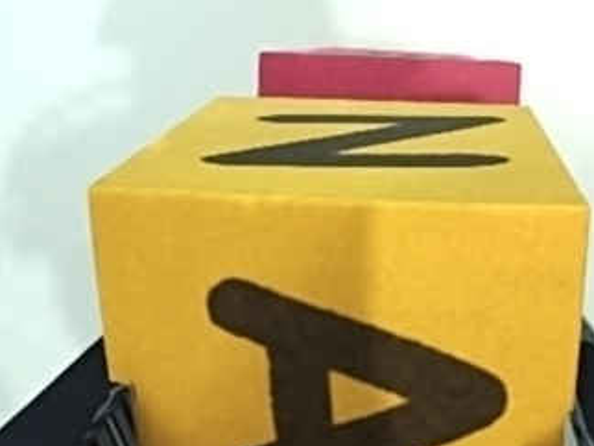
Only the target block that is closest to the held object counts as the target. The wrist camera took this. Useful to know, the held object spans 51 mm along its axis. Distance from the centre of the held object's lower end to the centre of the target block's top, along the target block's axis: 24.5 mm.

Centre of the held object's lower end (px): (370, 249)
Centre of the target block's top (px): (385, 189)
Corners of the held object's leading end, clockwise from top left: (217, 95), (530, 104), (515, 382), (232, 371)
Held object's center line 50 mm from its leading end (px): (335, 420)
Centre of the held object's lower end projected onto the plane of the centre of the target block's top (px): (378, 217)

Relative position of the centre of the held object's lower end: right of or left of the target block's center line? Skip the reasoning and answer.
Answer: Left

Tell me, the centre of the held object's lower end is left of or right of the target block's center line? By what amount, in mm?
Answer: Left, 1.4 mm

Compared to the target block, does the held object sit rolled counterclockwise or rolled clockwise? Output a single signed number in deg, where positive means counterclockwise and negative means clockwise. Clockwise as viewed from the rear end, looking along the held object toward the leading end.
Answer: 0.8

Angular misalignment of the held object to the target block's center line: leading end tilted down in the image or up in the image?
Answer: Up

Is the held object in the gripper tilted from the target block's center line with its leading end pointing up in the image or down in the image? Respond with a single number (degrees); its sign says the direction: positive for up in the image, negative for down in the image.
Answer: 6.6

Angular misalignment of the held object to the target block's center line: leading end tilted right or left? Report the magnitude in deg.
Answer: Right, 1.4 deg

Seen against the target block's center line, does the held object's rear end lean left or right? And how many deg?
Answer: Left, 1.4 deg

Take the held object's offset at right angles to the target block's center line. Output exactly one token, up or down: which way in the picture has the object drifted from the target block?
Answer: down

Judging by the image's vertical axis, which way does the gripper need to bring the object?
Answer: Up
